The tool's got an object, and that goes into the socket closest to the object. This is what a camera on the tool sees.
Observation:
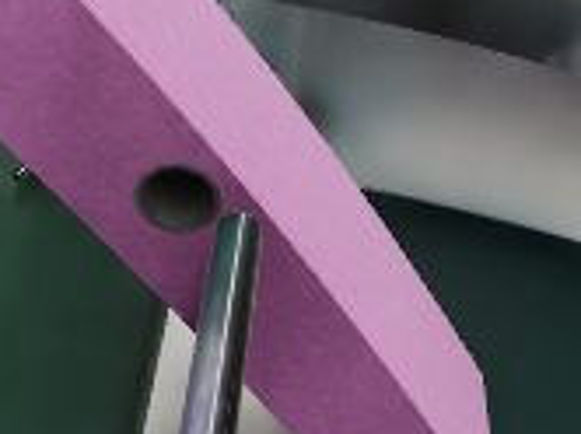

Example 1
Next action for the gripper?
Tilt the object's tail end 9° nearer to the camera, pivoting on its leading end. Shift the object 8 mm to the left. Then guide it straight in.

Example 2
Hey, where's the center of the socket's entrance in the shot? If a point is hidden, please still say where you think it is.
(177, 199)

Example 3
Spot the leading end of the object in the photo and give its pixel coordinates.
(240, 222)

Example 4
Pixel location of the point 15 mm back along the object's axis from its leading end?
(225, 321)

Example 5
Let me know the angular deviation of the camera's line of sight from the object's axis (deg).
47°

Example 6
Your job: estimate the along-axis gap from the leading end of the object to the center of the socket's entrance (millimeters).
3 mm

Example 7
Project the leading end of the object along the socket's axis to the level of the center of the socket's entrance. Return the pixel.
(241, 207)

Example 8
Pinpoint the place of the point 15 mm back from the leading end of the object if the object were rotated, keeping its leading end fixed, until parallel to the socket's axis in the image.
(229, 306)
